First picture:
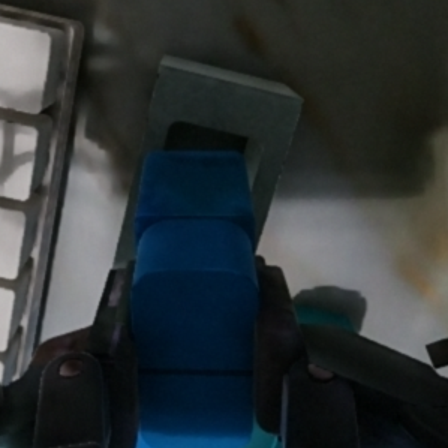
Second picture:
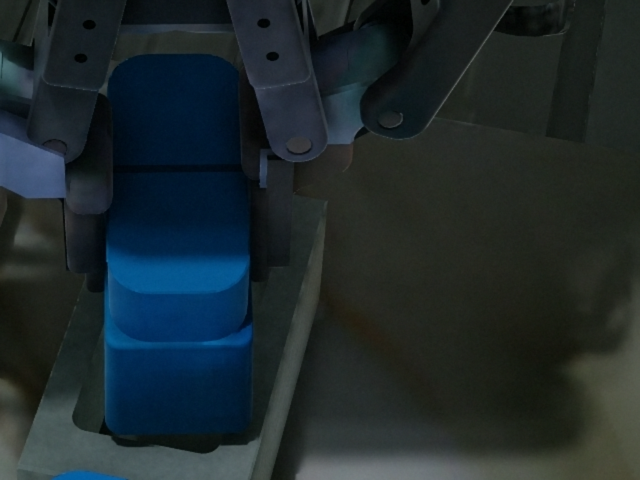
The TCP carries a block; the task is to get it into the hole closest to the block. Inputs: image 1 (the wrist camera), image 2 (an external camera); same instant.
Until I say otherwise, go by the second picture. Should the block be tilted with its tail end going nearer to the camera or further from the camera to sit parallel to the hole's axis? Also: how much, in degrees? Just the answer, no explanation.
Further, 9°
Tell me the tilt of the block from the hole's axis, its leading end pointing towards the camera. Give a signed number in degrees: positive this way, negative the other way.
-9
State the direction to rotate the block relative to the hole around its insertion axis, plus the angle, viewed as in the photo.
clockwise, 15°
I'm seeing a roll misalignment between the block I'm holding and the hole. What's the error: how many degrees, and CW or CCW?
15° CCW
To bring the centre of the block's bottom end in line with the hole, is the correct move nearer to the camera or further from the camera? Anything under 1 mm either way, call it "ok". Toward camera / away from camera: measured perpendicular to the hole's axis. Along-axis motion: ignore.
Further
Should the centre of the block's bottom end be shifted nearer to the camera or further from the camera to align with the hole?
Further
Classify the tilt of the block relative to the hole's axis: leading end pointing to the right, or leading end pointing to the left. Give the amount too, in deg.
Right, 1°
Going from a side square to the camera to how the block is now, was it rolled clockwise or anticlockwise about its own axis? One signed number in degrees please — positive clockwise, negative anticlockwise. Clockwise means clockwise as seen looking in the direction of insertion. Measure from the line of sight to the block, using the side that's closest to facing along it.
-1
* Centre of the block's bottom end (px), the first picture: (194, 235)
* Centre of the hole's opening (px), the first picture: (195, 215)
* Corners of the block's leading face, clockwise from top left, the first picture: (143, 150), (245, 150), (239, 308), (151, 307)
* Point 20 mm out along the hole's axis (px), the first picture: (196, 240)
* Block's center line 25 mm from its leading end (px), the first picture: (195, 284)
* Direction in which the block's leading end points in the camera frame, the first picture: [0.04, -0.39, 0.92]
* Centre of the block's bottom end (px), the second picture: (176, 310)
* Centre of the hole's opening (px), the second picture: (177, 332)
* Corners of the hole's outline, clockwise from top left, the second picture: (140, 217), (278, 243), (216, 456), (67, 427)
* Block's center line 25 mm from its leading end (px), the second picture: (177, 250)
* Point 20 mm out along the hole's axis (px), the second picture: (178, 275)
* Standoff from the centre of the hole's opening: 11 mm
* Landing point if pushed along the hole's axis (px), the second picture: (176, 340)
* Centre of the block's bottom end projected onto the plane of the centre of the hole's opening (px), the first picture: (194, 222)
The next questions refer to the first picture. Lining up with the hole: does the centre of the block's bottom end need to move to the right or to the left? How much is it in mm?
0 mm
